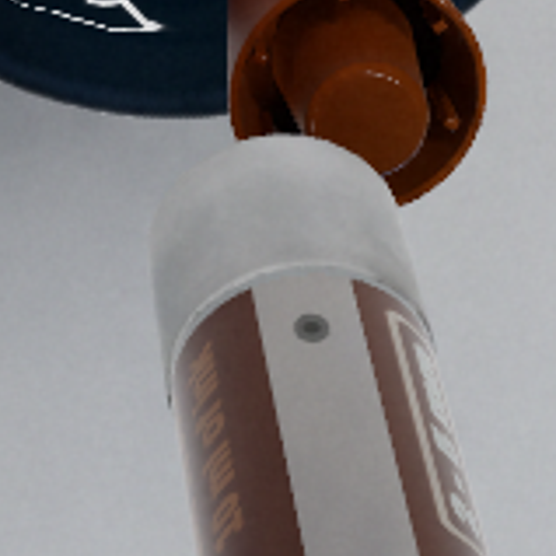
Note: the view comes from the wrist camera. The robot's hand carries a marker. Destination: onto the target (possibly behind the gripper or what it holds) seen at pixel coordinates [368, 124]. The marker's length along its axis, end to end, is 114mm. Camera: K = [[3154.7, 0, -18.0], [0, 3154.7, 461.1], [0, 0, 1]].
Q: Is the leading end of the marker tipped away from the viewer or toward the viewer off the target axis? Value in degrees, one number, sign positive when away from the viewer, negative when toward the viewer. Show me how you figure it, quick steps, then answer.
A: If it were straight, the marker would be seen about 24° from end-on
It's seen about 34° from end-on
Its rear end leans 34 - 24 = 10° away from the viewer, so its leading end points toward the viewer
Answer: -10
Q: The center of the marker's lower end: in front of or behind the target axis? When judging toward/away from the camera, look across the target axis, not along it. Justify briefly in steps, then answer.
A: Leading end at (272, 243), target at (368, 124)
Gap along the axis ≈ 5.9 mm
Pushed straight on, it lands at (264, 210)
Its miss has a component of 50.0 px away from the viewer
Scale that way ≈ 13.05 px/mm
Offset = 50.0 / 13.05 = 3.8 mm
Answer: behind
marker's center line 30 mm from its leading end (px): (329, 505)
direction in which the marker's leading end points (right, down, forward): [-0.04, -0.60, 0.80]
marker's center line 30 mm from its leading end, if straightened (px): (322, 433)
